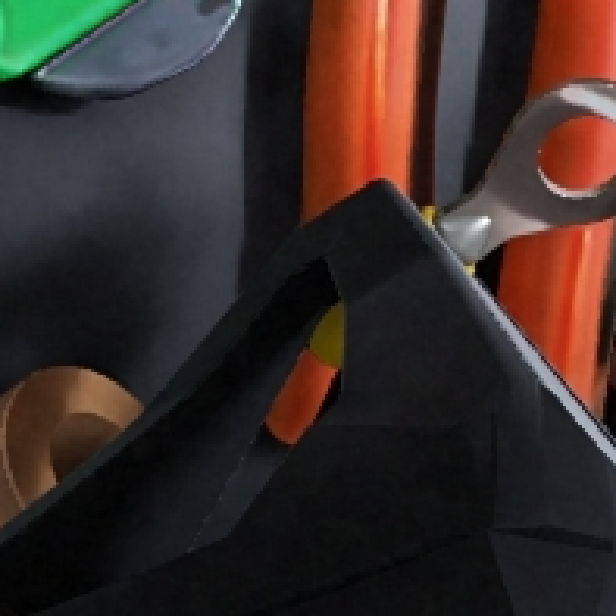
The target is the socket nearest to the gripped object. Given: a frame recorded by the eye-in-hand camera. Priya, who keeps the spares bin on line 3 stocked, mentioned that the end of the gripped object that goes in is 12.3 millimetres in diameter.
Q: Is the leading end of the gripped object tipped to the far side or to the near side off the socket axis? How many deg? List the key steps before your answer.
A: Leading end at (318, 324)
30 mm back along its center line: (535, 186)
If it were straight, that would be at (529, 183)
The difference has a component of 4.0 px to the far side
At about 2.43 px/mm, that's 4.0 / 2.43 = 1.6 mm
Its tail end leans asin(1.6 / 30) = 3° that way, so its leading end points to the near side
Answer: 3 degrees to the near side

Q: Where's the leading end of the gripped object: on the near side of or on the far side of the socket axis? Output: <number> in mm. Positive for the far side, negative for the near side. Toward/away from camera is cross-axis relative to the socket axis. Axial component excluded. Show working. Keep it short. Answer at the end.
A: Leading end at (318, 324), socket at (100, 468)
Gap along the axis ≈ 31.7 mm
Pushed straight in, it lands at (140, 435)
Its miss has a component of 51.2 px to the far side
Scale that way ≈ 5.17 px/mm
Offset = 51.2 / 5.17 = 9.9 mm
Answer: 9.9
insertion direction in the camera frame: [-0.72, 0.56, 0.41]
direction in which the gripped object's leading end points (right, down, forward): [-0.75, 0.55, 0.37]
